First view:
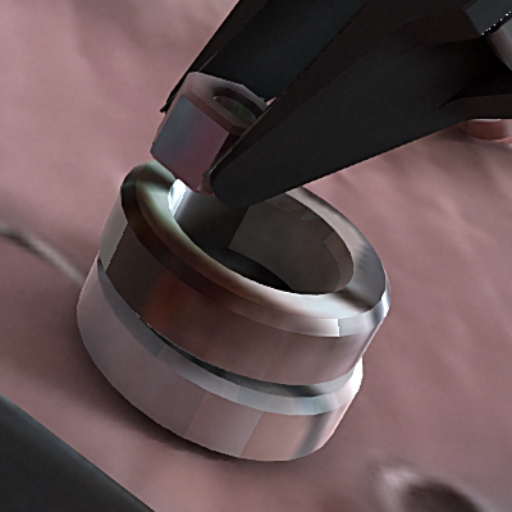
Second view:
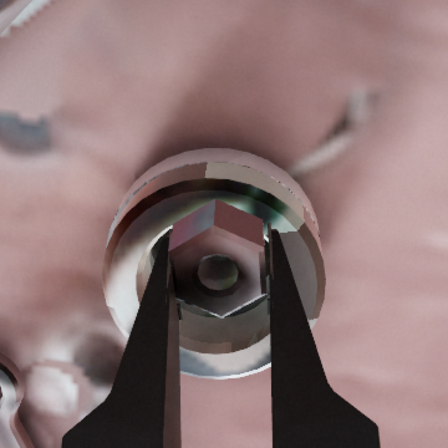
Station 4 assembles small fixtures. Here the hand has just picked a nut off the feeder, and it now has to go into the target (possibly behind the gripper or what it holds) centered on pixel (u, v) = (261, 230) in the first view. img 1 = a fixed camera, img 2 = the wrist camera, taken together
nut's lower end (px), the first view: [200, 169]
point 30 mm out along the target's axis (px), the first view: [364, 33]
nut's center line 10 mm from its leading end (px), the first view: [238, 104]
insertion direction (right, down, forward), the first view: [-0.34, 0.79, 0.52]
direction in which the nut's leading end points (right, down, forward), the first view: [-0.42, 0.79, 0.46]
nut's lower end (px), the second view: [219, 241]
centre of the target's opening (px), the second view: [212, 287]
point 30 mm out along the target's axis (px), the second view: [198, 389]
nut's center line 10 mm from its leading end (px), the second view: [217, 276]
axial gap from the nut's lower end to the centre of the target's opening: 6 mm
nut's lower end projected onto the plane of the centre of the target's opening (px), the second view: [221, 225]
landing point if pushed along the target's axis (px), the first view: [180, 210]

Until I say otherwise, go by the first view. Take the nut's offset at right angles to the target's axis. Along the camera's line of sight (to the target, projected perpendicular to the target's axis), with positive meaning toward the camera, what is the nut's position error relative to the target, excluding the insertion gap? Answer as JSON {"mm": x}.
{"mm": 5}

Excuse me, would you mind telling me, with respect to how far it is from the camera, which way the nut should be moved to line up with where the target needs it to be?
Farther from the camera

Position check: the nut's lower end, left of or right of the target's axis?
left

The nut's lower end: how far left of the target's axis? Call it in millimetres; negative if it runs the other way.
10

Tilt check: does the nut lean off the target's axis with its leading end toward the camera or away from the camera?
toward

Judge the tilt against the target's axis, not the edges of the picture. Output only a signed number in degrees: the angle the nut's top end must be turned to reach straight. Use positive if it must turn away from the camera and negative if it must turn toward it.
-4

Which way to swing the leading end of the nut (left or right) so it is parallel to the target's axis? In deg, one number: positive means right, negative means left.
4
